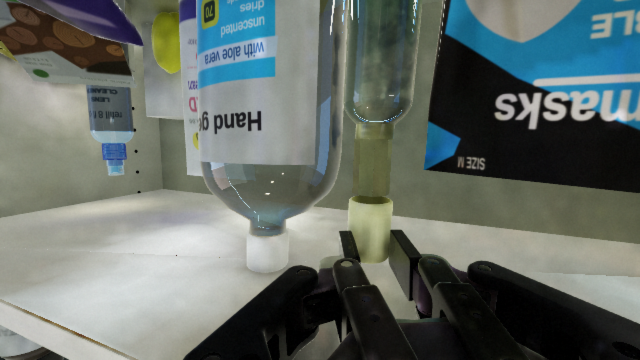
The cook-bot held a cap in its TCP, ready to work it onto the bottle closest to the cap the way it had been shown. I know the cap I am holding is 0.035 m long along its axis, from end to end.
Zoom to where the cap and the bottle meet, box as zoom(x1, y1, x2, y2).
zoom(320, 180, 420, 280)
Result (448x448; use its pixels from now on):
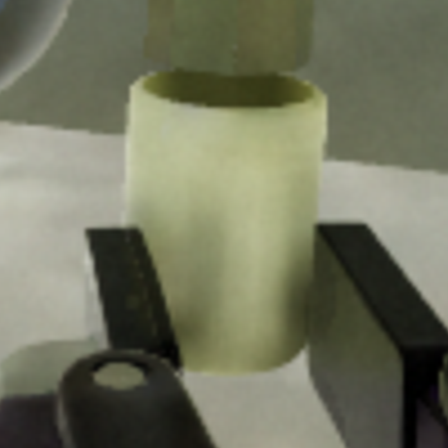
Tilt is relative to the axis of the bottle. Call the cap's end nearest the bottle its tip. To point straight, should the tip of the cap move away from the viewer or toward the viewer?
away
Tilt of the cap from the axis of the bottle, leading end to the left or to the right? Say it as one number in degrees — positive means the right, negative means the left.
0
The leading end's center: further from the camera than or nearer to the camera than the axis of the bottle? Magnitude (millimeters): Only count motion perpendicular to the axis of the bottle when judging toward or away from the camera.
Hard to tell from this view: somewhere between 11.0 mm nearer and 3.0 mm further. A closer look or another angle would help.
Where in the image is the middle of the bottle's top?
[227, 59]
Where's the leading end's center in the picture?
[227, 86]
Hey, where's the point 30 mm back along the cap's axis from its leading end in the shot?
[218, 306]
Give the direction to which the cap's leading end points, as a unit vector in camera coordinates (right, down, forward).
[0.01, -0.98, -0.18]
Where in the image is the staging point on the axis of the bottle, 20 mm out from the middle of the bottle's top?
[220, 210]
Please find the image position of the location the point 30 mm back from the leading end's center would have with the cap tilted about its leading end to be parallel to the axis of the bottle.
[217, 309]
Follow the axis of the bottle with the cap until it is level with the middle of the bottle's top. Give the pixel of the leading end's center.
[229, 59]
